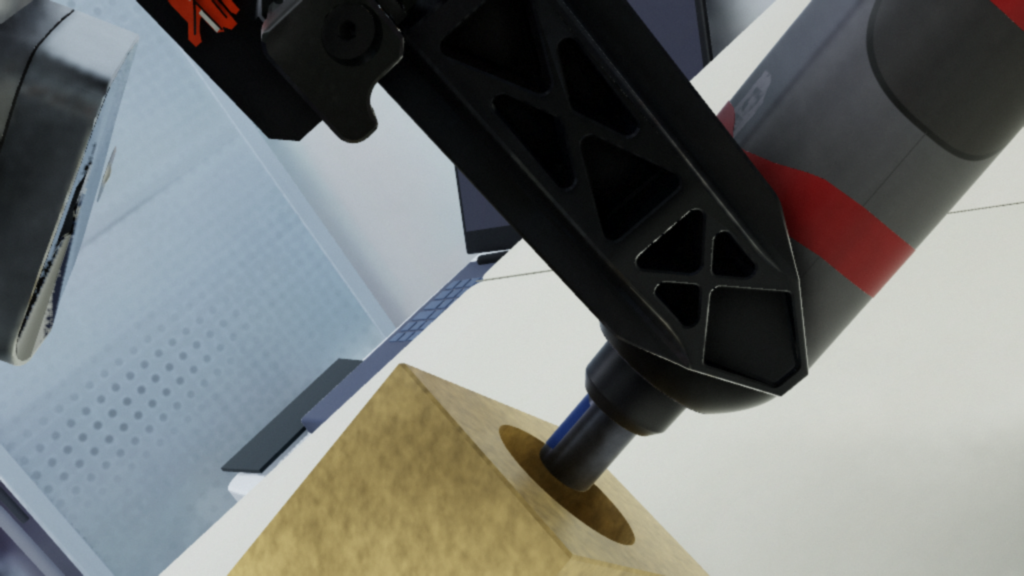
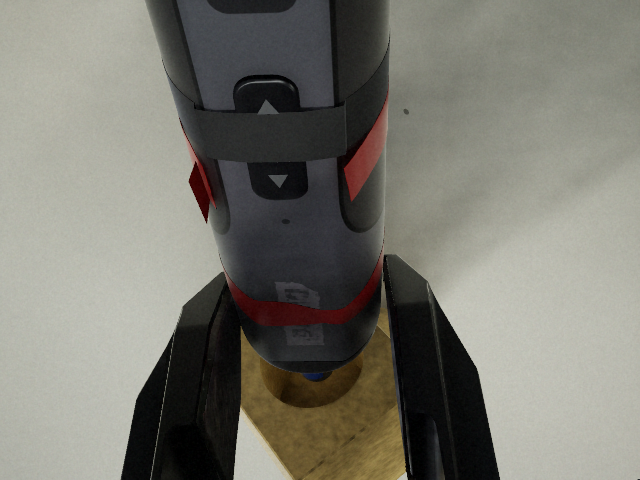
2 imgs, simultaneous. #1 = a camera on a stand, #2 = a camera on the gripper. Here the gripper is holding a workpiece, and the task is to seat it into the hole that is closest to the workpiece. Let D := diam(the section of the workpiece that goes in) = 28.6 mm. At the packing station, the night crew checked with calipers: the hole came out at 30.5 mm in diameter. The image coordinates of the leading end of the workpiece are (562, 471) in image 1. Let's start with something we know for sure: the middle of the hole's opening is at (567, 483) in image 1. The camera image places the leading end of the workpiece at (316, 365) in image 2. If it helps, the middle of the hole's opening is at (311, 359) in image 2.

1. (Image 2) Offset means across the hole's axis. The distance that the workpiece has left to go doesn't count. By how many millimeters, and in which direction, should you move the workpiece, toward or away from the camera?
4 mm away from the camera

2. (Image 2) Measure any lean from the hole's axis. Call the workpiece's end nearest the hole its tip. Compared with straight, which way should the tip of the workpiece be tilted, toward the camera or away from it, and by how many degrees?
Toward the camera, 5°

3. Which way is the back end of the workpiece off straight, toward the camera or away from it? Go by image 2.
Toward the camera, by 5°.

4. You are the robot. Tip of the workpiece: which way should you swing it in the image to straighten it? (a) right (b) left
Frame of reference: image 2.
a

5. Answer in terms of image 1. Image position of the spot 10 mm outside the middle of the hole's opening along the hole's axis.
(604, 439)

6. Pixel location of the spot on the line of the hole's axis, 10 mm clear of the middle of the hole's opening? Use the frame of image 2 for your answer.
(304, 342)

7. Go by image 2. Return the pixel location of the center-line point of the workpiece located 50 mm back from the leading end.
(305, 269)

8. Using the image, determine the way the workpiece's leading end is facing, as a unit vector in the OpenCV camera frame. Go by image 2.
[0.05, 0.58, 0.82]

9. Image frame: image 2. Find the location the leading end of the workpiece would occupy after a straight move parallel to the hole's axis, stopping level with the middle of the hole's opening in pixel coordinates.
(317, 368)

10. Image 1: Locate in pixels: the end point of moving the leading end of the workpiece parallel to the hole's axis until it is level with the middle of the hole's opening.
(556, 479)

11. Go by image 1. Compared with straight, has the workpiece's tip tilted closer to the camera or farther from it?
Farther from the camera.

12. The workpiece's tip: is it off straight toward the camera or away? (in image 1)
Away, by 8°.
